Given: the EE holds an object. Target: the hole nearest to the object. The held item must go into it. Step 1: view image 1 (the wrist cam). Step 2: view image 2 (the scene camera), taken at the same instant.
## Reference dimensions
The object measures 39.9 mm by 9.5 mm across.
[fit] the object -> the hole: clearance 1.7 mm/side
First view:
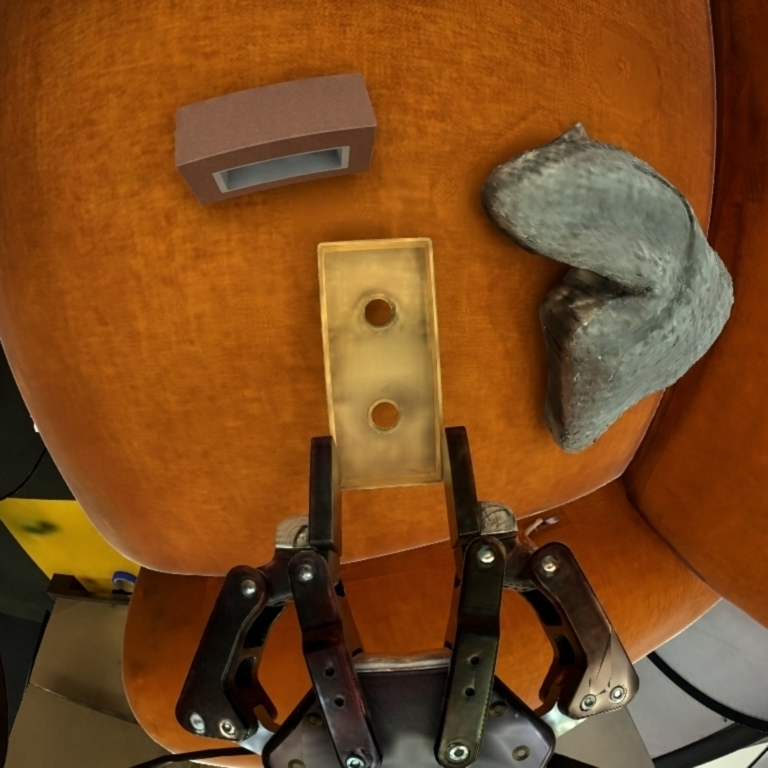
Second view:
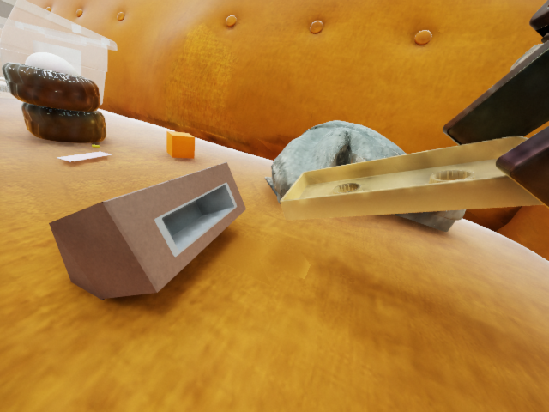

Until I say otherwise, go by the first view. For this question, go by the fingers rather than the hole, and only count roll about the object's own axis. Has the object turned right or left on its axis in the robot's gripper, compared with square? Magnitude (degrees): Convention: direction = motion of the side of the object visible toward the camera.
Right, 3.4 degrees
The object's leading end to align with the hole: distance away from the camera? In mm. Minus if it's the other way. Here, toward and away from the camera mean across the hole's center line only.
-11.5
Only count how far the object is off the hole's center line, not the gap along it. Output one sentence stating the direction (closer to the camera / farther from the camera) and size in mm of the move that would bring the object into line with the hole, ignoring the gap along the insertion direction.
Move it 11.5 mm closer to the camera.
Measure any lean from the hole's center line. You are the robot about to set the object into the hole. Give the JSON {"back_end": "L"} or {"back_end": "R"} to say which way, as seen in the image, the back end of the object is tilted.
{"back_end": "L"}
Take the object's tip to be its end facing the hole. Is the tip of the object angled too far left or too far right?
Too far right
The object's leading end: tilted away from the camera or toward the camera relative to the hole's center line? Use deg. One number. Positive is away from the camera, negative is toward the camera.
-5.2
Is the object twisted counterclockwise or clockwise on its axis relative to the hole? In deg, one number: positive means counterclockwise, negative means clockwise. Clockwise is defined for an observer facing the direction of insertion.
5.0
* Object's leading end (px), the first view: [374, 242]
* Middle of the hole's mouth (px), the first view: [282, 168]
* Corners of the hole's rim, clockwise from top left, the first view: [219, 172], [342, 147], [341, 167], [228, 190]
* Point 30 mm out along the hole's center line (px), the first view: [294, 240]
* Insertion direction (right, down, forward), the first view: [-0.22, -0.98, 0.01]
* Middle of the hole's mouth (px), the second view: [206, 211]
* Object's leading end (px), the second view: [294, 192]
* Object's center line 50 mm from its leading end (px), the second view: [412, 178]
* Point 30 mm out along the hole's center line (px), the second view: [268, 193]
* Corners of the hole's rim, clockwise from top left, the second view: [161, 218], [225, 184], [234, 206], [179, 251]
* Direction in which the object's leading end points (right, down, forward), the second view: [-0.89, 0.09, 0.45]
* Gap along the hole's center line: 32.6 mm
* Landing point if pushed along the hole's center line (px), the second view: [241, 207]
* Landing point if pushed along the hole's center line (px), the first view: [356, 169]
